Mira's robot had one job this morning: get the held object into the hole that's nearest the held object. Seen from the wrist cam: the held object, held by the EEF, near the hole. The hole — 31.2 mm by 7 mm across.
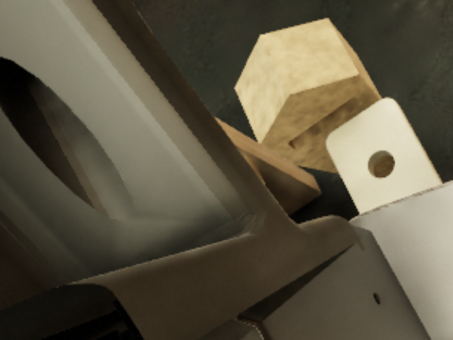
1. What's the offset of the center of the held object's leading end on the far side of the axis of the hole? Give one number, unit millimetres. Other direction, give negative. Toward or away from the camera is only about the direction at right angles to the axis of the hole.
-0.5

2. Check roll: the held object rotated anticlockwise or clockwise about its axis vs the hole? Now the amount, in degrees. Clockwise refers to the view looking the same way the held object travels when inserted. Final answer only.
Clockwise, 1°

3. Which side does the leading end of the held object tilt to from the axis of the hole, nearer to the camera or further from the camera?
Nearer

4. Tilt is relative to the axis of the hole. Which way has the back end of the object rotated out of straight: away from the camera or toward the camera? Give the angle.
Away from the camera, 4°

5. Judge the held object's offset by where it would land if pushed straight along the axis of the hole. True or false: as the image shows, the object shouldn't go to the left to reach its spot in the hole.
False

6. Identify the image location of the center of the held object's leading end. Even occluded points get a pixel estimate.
[358, 117]

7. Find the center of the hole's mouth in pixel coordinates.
[324, 123]

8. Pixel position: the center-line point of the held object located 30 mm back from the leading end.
[394, 185]

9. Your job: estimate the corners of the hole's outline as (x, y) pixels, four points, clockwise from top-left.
[286, 143], [354, 95], [362, 104], [296, 150]

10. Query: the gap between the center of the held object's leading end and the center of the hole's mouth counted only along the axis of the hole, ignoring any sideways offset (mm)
4.7 mm

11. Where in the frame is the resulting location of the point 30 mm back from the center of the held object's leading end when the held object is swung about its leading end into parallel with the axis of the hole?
[393, 183]

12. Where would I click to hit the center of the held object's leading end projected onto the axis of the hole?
[329, 133]

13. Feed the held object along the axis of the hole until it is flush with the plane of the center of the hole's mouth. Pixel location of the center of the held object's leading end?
[353, 107]

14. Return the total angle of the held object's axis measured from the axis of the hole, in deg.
4°
